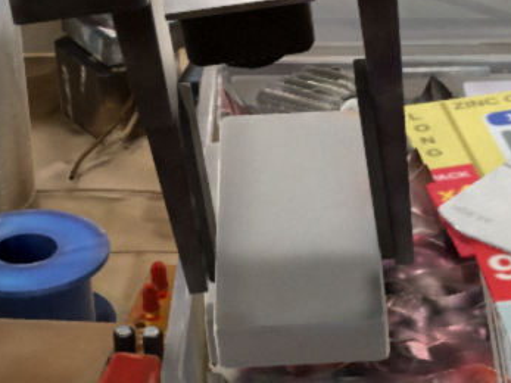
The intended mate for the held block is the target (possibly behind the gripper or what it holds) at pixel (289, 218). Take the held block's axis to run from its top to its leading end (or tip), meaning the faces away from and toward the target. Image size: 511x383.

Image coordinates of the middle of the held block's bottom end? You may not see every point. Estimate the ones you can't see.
(300, 248)

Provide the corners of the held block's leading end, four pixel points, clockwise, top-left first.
(224, 150), (372, 144), (390, 361), (217, 368)

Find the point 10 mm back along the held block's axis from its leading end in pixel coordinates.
(299, 210)

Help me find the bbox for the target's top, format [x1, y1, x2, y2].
[199, 131, 390, 320]

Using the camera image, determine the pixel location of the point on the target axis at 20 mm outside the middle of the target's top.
(286, 143)

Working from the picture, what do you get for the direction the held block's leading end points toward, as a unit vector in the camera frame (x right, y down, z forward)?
[0.04, 0.86, 0.51]

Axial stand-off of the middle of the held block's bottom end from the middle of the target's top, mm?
9.7 mm

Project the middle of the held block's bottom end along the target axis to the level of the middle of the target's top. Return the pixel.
(302, 285)

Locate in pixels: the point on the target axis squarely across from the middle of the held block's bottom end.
(288, 182)

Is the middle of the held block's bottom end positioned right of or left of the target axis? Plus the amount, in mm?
2.3 mm right

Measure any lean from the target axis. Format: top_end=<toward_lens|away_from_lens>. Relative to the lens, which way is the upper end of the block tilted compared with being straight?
top_end=toward_lens

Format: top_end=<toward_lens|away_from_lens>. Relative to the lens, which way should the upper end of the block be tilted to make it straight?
top_end=away_from_lens

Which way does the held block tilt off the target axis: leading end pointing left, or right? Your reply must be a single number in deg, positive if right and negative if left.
0

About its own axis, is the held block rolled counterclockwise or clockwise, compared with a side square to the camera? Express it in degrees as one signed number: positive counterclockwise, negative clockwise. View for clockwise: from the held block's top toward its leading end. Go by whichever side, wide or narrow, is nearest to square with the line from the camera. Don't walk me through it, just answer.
-1

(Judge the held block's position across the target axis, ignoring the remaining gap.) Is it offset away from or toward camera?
Toward

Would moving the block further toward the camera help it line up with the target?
No

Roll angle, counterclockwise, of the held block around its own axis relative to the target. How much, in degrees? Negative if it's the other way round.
-1

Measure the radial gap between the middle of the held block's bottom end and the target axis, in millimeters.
30.2
